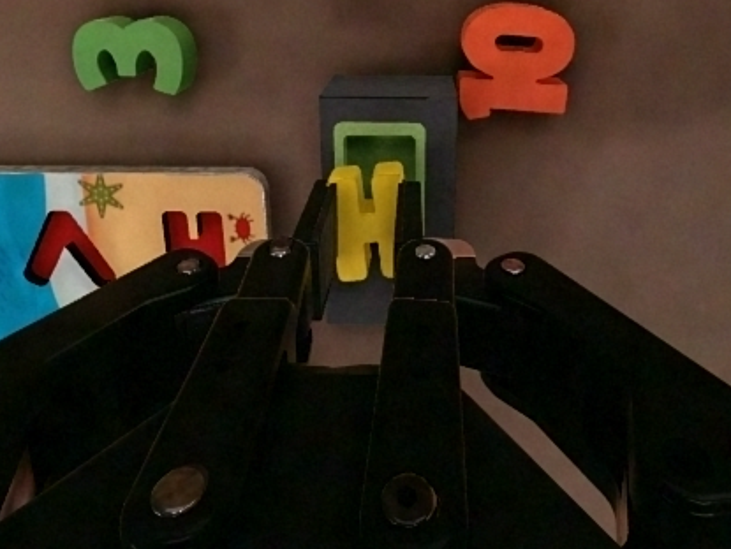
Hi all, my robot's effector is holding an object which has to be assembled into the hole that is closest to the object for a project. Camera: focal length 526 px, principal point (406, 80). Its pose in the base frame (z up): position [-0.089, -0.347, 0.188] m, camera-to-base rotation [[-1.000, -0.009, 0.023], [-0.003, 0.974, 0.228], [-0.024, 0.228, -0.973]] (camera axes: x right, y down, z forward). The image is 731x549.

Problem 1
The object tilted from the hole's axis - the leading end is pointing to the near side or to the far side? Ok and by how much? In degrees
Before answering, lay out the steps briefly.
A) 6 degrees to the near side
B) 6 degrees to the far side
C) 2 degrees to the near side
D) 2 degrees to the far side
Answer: Leading end at (372, 212)
10 mm back along its center line: (369, 224)
If it were straight, that would be at (369, 228)
The difference has a component of 3.0 px to the near side
At about 3.03 px/mm, that's 3.0 / 3.03 = 1.0 mm
Its back end leans asin(1.0 / 10) = 6° that way, so its leading end points to the far side
Answer: B
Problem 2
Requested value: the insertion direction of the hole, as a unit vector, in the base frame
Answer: [0.00, 0.00, -1.00]
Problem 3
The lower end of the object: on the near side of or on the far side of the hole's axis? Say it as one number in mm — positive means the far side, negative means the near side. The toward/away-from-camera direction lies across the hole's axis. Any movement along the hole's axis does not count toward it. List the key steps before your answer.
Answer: Leading end at (372, 212), hole at (379, 183)
Gap along the axis ≈ 3.6 mm
Pushed straight in, it lands at (373, 207)
Its miss has a component of 24.2 px to the far side
Scale that way ≈ 2.86 px/mm
Offset = 24.2 / 2.86 = 8.5 mm
Answer: 8.5
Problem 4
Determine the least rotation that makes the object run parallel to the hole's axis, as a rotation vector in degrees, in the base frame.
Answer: [-6, 0, 0]
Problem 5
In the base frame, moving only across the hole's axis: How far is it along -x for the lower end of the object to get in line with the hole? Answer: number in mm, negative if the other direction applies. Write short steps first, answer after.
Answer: Move right ≈ 0.6 mm, along [-0.98, 0.17, 0.00]
Move to the far side ≈ -8.5 mm, along [0.17, 0.98, 0.00]
x: 0.6 × -0.98 + -8.5 × 0.17 = -2.0 mm
Answer: 2.0
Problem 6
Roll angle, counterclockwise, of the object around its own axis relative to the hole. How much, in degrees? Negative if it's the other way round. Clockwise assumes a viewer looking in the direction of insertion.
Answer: 6
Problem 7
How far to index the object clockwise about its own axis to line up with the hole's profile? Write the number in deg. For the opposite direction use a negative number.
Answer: 6
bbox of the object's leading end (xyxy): [332, 160, 412, 262]
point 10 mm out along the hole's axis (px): (377, 197)
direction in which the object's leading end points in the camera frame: [0.02, -0.13, 0.99]
